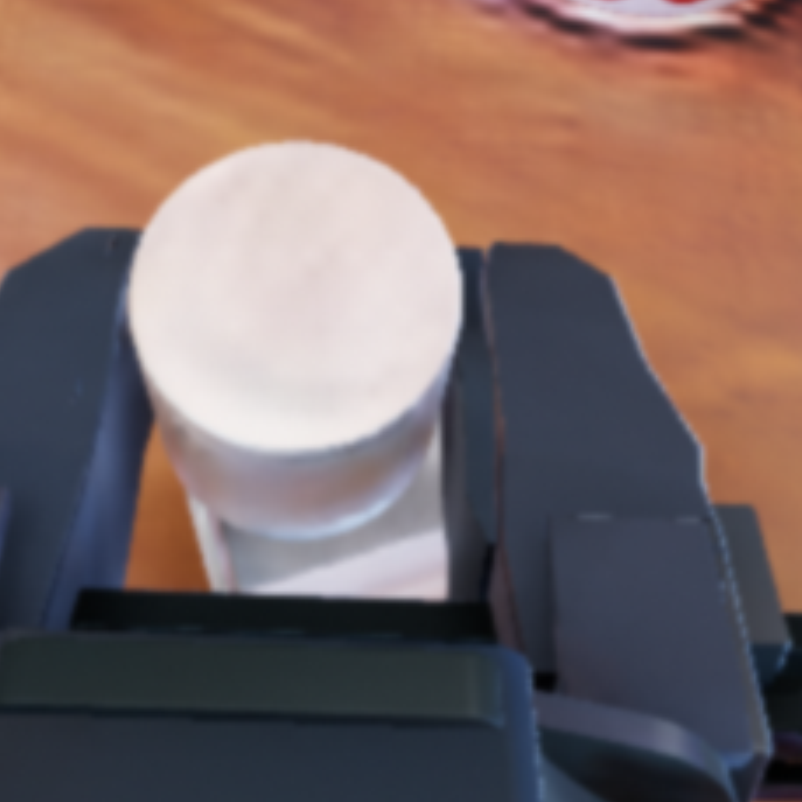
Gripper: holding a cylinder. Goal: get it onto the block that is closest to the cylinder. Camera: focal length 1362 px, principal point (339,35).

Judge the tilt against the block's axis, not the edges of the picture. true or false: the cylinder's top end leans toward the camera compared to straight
true
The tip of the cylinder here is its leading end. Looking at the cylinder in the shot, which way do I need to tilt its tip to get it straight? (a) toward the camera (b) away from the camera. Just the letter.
a
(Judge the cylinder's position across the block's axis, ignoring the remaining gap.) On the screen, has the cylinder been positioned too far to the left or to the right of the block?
It has been positioned too far to the left.
